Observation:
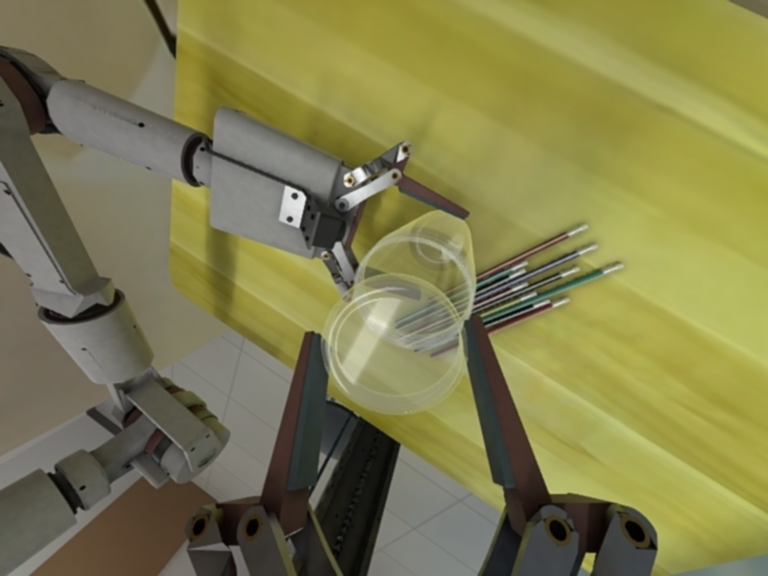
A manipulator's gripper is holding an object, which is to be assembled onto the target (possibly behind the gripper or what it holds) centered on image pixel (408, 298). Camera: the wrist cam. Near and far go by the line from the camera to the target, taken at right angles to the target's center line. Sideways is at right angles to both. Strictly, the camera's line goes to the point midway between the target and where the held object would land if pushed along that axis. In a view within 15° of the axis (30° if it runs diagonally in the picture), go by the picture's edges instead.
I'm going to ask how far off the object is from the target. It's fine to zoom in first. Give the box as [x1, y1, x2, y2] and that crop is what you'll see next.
[200, 180, 500, 480]
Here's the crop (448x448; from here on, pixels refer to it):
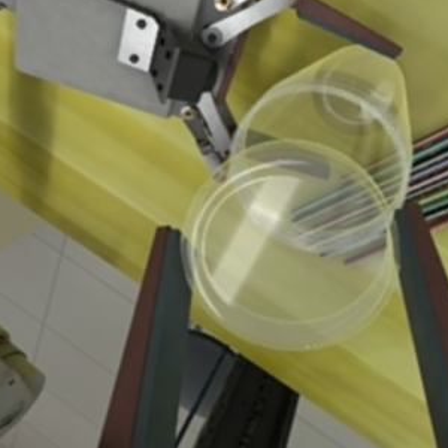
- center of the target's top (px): (311, 177)
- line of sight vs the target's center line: 26 deg
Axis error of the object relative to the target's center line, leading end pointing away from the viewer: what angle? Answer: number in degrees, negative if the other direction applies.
12
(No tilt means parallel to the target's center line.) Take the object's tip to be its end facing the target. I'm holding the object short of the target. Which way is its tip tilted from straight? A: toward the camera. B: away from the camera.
B
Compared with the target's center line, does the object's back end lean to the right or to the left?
right
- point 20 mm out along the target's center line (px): (297, 202)
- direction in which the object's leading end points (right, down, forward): [0.10, -0.23, 0.97]
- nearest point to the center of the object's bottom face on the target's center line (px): (303, 190)
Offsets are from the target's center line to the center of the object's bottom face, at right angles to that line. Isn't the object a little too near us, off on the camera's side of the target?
No
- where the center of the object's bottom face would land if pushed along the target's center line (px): (297, 221)
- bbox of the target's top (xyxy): [227, 85, 407, 253]
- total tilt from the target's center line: 14 deg
